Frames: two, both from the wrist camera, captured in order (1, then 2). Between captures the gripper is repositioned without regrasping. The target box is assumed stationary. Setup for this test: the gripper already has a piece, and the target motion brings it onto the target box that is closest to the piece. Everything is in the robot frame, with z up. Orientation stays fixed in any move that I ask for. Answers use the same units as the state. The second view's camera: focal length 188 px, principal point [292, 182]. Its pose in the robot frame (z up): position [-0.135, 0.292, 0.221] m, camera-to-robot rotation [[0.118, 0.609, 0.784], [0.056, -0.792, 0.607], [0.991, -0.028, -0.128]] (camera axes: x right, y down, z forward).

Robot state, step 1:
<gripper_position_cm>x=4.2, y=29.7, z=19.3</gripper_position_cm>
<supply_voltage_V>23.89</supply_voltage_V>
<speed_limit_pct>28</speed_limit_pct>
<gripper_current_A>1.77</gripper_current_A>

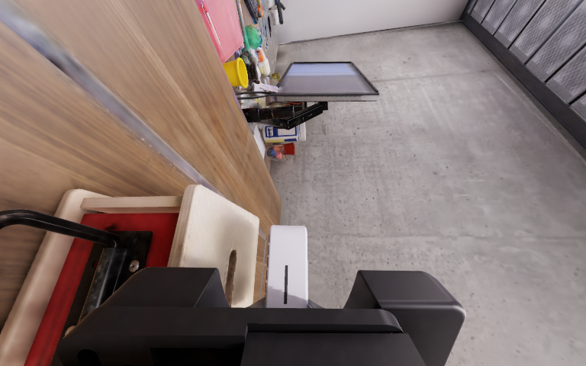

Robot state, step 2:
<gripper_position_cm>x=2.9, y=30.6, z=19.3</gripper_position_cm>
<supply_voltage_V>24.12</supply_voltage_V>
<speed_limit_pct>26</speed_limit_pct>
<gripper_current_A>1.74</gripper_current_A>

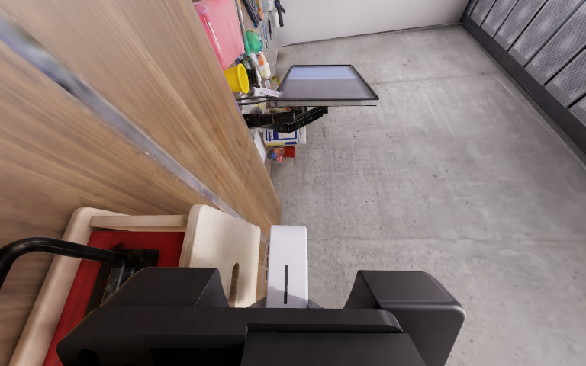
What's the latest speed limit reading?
26%

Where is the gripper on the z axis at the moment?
19.3 cm

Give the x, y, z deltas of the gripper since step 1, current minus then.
x=-1.3, y=0.9, z=0.0
